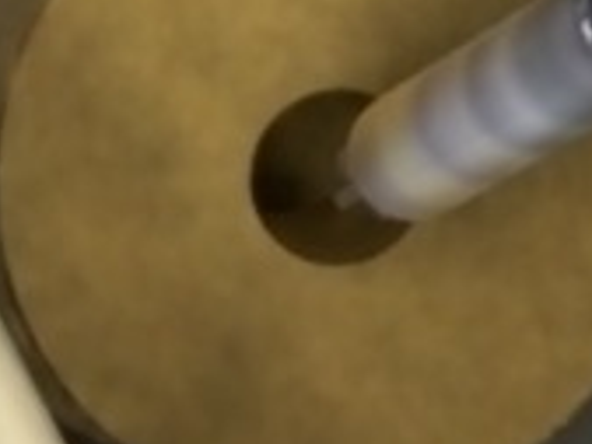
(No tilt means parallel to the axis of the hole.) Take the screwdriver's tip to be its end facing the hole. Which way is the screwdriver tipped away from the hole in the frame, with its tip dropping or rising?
dropping
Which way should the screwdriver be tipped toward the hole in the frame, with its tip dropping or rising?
rising
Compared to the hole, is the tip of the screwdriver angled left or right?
Left.
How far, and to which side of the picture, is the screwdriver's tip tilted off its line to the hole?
11° to the left
